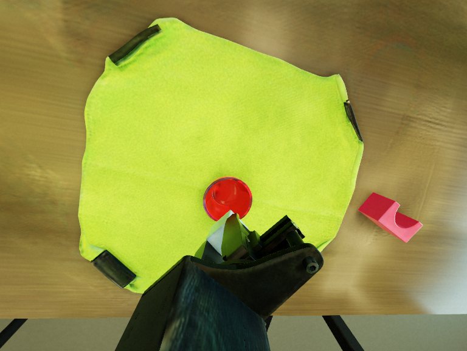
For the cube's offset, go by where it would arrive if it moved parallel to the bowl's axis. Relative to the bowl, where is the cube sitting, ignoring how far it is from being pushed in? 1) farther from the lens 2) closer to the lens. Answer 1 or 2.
1
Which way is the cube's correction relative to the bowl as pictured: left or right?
Right
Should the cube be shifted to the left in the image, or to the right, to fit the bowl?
It should be shifted to the right.
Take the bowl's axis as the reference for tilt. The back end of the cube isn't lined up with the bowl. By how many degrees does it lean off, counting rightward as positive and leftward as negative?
-10°
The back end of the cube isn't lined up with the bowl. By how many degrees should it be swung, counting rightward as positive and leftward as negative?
+10°
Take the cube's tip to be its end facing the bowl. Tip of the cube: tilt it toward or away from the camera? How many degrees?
Toward, 9°
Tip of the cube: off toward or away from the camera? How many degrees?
Away, 9°
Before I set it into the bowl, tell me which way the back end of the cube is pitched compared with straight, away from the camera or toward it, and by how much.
Toward the camera by 9°
